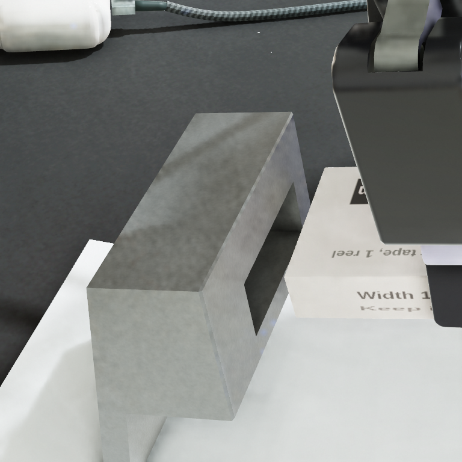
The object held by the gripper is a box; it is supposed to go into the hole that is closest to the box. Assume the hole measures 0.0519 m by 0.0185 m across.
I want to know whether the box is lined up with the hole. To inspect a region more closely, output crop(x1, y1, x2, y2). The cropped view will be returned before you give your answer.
crop(150, 90, 430, 370)
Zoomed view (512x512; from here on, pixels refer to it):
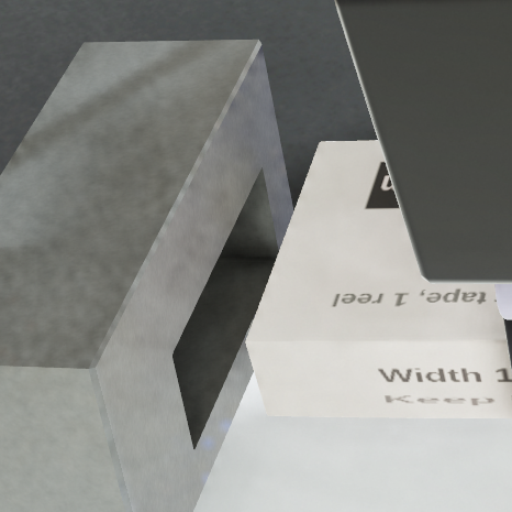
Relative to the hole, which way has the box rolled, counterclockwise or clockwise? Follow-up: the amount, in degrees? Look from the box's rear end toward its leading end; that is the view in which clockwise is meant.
counterclockwise, 5.7 deg
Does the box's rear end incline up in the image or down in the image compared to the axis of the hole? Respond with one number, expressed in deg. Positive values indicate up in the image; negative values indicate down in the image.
1.2
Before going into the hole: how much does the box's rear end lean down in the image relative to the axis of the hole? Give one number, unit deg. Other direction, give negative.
-1.2
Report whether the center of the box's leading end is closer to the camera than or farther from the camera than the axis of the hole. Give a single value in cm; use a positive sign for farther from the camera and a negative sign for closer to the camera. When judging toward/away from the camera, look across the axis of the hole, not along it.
0.36
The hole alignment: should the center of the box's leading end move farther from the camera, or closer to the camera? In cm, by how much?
closer, 0.36 cm
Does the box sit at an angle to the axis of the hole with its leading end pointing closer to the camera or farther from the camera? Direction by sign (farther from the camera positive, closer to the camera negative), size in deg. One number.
1.0
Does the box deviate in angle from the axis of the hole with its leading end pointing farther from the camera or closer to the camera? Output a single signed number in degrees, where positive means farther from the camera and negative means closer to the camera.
1.0
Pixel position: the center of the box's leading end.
x=292, y=274
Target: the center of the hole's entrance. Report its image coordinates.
x=229, y=303
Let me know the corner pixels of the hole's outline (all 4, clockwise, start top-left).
x=262, y=166, x=280, y=257, x=194, y=451, x=171, y=355
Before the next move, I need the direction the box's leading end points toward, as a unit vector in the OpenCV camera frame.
[-0.93, 0.00, 0.37]
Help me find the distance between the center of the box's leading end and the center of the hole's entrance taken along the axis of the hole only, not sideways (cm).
0.94 cm
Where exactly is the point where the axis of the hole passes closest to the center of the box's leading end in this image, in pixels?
x=285, y=304
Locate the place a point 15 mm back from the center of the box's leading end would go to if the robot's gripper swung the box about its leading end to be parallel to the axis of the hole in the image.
x=383, y=276
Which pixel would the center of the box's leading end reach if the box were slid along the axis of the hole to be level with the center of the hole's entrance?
x=237, y=273
